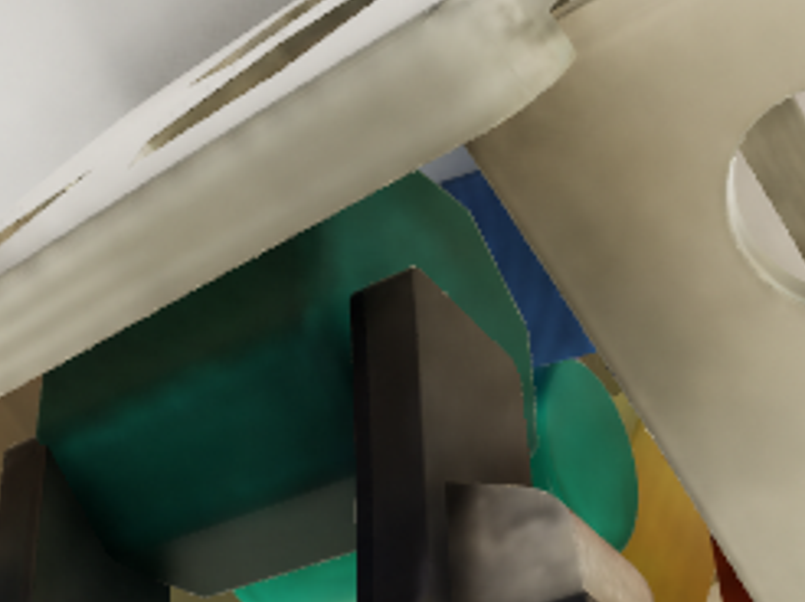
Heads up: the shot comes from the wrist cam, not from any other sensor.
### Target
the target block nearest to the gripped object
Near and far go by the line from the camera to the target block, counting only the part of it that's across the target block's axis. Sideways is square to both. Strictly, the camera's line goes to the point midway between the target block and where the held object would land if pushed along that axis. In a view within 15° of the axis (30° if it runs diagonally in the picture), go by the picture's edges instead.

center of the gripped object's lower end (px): [364, 327]
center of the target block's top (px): [463, 285]
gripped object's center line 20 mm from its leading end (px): [283, 386]
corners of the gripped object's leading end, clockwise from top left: [208, 313], [464, 193], [538, 342], [276, 444]
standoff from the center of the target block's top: 23.3 mm
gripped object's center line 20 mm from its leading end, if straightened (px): [299, 416]
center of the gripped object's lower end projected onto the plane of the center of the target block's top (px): [426, 241]
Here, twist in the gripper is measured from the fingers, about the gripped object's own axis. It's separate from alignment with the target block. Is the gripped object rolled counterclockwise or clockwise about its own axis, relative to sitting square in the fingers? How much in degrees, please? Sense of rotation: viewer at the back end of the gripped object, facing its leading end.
0.6° counterclockwise
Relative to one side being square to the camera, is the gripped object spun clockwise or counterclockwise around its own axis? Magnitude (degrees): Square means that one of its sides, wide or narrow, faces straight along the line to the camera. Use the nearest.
10.7° clockwise
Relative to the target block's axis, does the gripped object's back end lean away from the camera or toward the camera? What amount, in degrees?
5.7° toward
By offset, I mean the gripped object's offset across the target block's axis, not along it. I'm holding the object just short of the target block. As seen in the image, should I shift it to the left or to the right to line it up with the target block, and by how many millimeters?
To the right, 7.4 mm
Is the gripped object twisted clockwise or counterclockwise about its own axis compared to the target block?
counterclockwise
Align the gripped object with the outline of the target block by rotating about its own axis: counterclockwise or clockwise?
clockwise
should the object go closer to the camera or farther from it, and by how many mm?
farther from the camera, 2.5 mm
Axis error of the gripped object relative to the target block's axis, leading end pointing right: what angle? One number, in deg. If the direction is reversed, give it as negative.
9.7
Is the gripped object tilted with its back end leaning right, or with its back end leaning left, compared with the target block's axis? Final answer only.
left
